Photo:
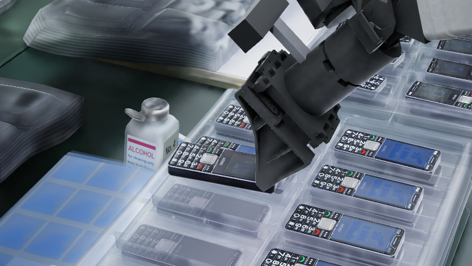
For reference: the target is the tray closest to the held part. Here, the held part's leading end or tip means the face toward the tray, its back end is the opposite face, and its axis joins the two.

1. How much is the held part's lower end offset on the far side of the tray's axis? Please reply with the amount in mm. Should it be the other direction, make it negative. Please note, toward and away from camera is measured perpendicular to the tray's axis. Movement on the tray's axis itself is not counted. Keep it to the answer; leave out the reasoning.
0.4
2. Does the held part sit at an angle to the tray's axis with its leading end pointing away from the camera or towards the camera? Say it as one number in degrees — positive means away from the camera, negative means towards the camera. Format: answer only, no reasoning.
1
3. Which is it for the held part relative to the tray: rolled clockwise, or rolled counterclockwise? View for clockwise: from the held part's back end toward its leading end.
counterclockwise
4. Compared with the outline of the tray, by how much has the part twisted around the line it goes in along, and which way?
Anticlockwise, 6°.
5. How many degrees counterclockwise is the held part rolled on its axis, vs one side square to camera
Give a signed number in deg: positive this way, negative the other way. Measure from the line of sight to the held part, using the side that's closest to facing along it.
-15
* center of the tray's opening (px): [224, 189]
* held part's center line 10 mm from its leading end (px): [226, 165]
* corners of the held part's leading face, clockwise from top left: [181, 152], [283, 171], [272, 195], [167, 175]
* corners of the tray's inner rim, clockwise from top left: [179, 155], [300, 185], [274, 226], [147, 193]
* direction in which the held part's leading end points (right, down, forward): [-0.04, 0.85, 0.52]
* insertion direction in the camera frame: [-0.03, 0.86, 0.51]
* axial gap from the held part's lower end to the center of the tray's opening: 20.3 mm
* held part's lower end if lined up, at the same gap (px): [225, 173]
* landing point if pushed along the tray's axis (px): [225, 189]
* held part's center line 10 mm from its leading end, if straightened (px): [226, 165]
